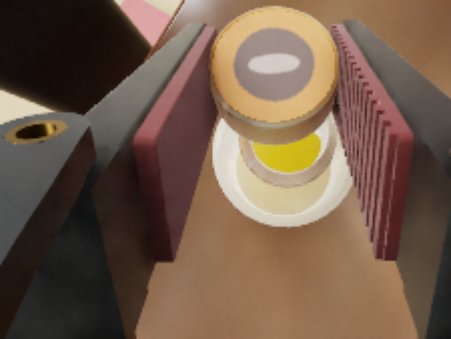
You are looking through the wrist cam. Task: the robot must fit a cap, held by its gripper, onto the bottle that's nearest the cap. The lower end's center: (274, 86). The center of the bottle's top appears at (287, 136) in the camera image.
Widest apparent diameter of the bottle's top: 96 px
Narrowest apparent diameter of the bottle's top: 93 px
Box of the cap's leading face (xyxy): [214, 32, 335, 145]
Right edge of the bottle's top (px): (336, 136)
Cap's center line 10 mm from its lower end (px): (274, 70)
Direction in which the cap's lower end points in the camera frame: [0.03, 0.28, 0.96]
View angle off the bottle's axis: 8°
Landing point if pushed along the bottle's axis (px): (275, 113)
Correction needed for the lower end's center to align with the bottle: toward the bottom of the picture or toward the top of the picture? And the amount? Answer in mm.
Down, 8 mm
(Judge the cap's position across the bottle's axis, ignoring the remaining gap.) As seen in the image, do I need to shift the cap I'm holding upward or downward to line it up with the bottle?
downward
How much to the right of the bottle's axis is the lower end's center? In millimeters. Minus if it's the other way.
-4
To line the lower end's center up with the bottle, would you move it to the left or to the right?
Right
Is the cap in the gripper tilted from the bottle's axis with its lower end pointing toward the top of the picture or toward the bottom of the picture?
Down
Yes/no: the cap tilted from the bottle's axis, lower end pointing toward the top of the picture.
No
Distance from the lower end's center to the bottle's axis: 9 mm
